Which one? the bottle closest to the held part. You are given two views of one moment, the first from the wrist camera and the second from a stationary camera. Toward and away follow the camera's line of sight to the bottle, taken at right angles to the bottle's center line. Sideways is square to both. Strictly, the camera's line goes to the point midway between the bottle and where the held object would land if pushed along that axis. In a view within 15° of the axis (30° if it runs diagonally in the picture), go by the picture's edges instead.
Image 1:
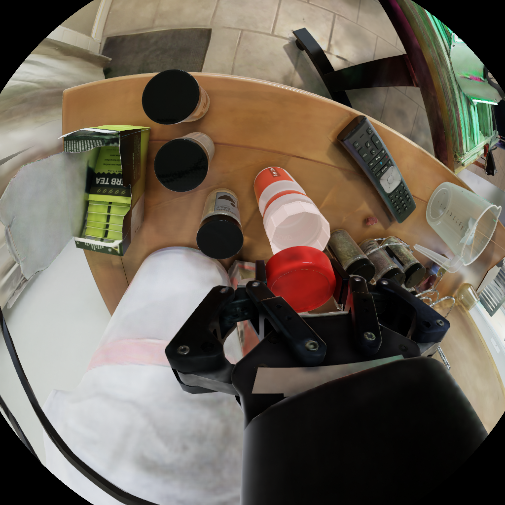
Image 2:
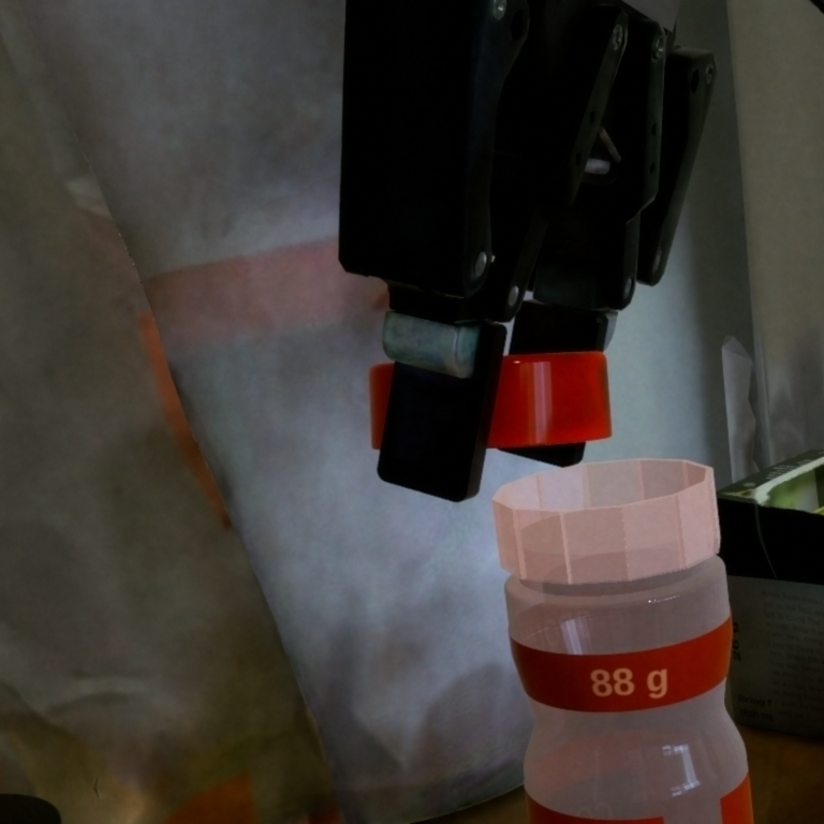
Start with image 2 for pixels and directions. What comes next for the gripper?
Tilt the held part's tail end 4° to the left and 8° nearer to the camera, pivoting on its leading end. Shift the held part 23.1 mm to the right and 13.0 mm nearer to the camera. Then push it straight on.
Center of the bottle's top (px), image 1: (301, 239)
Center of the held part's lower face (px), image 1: (297, 273)
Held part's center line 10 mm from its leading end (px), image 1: (299, 282)
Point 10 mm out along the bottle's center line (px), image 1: (305, 246)
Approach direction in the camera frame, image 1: [-0.10, -0.60, 0.79]
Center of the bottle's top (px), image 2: (602, 483)
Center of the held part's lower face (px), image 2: (491, 442)
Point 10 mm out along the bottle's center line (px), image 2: (596, 438)
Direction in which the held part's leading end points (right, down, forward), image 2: [0.06, 1.00, 0.02]
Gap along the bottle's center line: 9.5 mm
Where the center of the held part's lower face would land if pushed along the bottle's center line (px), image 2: (496, 483)
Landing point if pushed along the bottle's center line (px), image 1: (294, 265)
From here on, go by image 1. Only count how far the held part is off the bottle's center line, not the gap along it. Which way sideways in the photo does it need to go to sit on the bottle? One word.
right
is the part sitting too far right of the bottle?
no
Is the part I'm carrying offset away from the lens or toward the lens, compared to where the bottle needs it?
It's offset away from the lens.
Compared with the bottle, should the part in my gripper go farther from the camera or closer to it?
It should go closer to the camera.
